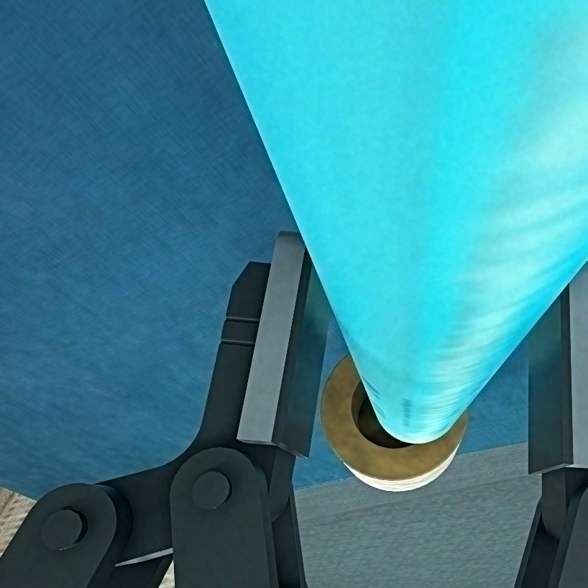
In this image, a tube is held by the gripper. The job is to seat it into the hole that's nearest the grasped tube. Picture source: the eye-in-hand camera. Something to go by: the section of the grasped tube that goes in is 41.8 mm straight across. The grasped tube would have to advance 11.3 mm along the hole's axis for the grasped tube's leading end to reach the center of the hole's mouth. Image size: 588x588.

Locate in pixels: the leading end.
(417, 400)

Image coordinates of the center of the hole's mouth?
(395, 404)

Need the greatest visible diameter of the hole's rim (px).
88

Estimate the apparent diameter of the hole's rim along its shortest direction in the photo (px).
84

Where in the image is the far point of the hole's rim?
(392, 363)

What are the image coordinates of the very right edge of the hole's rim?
(438, 401)

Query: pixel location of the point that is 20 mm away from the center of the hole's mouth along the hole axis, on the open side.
(393, 393)

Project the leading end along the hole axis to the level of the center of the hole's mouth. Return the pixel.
(417, 406)

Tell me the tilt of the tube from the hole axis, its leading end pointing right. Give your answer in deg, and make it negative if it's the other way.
-1

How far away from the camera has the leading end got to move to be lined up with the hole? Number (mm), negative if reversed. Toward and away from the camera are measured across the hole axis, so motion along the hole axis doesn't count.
2.0

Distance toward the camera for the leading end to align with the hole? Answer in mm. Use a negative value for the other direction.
-2.0

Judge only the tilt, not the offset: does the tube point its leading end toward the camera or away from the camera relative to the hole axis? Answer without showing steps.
away

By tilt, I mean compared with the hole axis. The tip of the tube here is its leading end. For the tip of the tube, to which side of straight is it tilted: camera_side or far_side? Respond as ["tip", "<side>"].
["tip", "far_side"]
